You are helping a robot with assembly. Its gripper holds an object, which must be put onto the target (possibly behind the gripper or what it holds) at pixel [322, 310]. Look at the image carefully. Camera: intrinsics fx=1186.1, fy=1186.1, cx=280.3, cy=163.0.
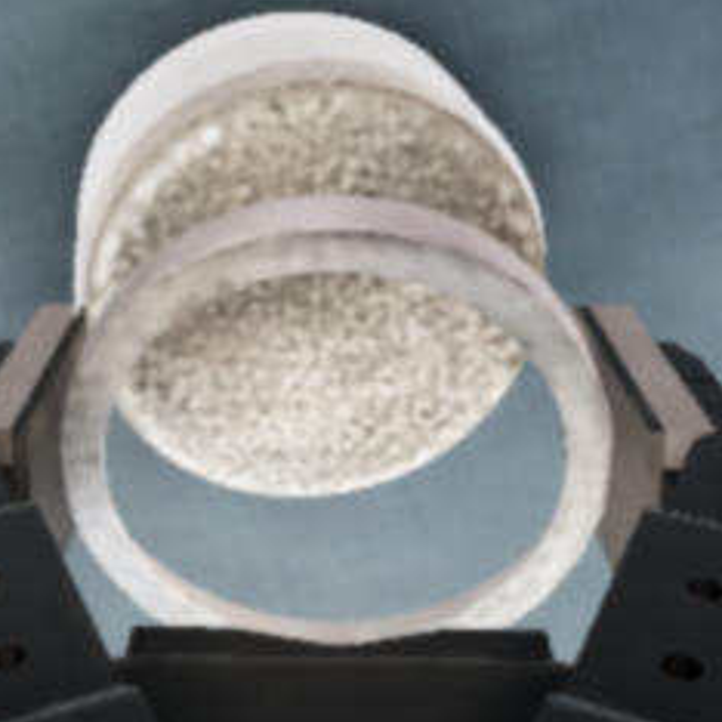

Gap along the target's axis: 6.6 mm
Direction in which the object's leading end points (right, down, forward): [0.03, -0.41, 0.91]
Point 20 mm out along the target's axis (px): [352, 403]
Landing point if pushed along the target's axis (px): [324, 399]
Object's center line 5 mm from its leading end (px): [333, 457]
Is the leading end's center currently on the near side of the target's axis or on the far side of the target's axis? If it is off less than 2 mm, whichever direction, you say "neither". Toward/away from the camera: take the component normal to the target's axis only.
Far side
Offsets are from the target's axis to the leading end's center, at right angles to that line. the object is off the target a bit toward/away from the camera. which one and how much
away, 12.3 mm
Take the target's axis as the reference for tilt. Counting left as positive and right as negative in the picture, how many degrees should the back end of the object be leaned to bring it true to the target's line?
-10°
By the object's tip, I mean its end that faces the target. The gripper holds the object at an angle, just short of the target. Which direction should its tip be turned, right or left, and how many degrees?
Left, 10 degrees
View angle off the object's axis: 37°
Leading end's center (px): [333, 430]
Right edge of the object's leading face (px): [596, 377]
